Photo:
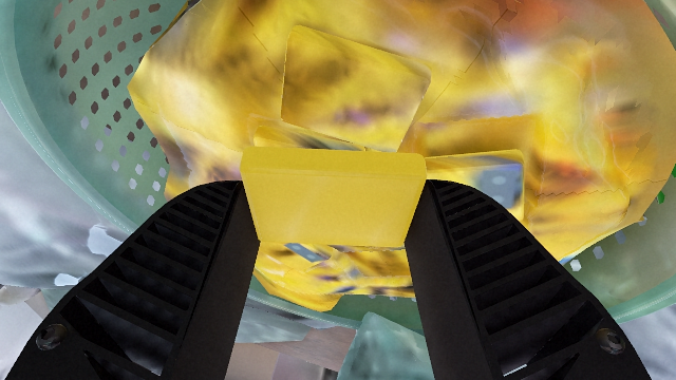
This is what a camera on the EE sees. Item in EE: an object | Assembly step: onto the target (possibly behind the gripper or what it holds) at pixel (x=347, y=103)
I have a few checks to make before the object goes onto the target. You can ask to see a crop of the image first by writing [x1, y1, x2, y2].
[170, 0, 540, 370]
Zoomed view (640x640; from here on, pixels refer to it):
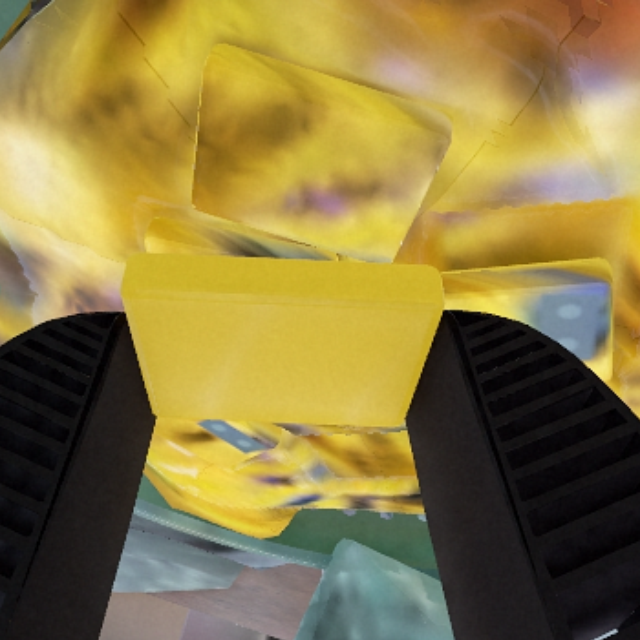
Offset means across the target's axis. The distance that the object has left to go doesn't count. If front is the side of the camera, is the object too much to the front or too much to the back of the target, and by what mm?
Too much to the back, 2.3 mm.
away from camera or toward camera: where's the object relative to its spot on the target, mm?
away from camera, 2.3 mm
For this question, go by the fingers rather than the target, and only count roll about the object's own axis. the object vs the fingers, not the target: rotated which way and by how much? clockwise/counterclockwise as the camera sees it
clockwise, 2°
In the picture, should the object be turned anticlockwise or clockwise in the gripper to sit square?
anticlockwise
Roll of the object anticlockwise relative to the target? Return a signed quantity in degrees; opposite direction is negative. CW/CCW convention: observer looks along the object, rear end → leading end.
9
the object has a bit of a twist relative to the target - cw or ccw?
ccw
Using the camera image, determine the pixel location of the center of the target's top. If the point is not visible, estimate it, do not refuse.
[306, 178]
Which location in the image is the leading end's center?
[281, 330]
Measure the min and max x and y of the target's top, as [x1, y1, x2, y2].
[187, 59, 455, 272]
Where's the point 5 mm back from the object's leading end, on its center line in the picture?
[280, 358]
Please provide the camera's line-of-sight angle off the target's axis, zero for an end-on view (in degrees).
41°
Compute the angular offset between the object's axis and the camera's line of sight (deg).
53°
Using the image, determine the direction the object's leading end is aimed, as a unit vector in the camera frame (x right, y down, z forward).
[0.03, -0.80, 0.61]
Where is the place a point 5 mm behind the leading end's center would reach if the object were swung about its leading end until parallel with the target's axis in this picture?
[273, 357]
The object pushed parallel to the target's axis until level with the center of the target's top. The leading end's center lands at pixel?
[321, 194]
